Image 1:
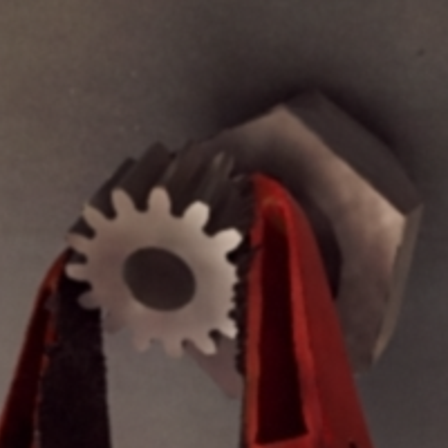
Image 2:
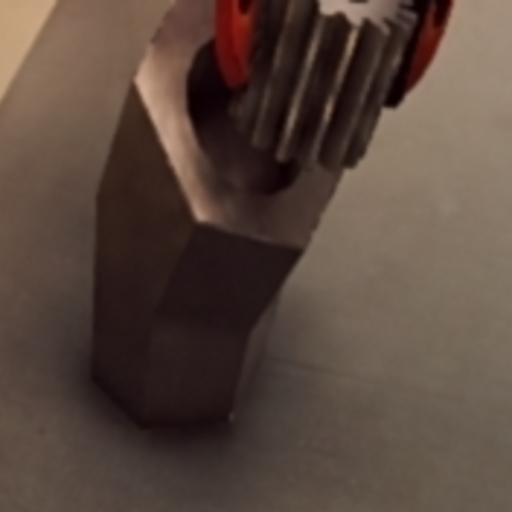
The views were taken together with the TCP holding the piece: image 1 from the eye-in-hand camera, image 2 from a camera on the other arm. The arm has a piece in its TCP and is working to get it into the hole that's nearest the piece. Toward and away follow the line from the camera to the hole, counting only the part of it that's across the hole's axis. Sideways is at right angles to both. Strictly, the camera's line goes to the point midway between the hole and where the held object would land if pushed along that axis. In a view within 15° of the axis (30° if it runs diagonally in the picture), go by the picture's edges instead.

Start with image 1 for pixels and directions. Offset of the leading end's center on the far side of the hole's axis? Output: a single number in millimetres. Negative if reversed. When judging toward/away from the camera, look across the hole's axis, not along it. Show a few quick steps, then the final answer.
Image 1: leading end at [189, 221], hole at [256, 262]
Image 2: leading end at [296, 132], hole at [249, 115]
Let g be the gap along the axis, d the offset away from image 1's camera, and s the offset downward in image 1
s ≈ -14.7 mm
In image 1 it looks 10.7 mm out along the axis: 0.43 g + 0.9 d + 0.1 s = 10.7
In image 2 it looks 4.3 mm out along the axis: 0.8 g + 0.29 d + 0.52 s = 4.3
Solving: g = 12.1 mm, d = 7.7 mm
So: +7.7
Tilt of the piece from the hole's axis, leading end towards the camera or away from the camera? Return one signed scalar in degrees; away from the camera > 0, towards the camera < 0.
+5
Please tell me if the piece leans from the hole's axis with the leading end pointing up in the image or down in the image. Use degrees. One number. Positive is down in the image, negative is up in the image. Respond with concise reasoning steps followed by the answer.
Leading end at [189, 221]
20 mm back along its center line: [165, 266]
If it were straight, that would be at [142, 232]
The difference has a component of 39.2 px down in the image
At about 4.74 px/mm, that's 39.2 / 4.74 = 8.3 mm
Its rear end leans asin(8.3 / 20) = 25° that way, so its leading end points up in the image
So: -25
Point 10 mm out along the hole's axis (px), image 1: [240, 269]
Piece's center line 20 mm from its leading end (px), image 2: [331, 21]
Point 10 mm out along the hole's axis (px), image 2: [268, 76]
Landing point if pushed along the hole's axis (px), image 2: [273, 174]
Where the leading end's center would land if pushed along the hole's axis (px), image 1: [212, 216]
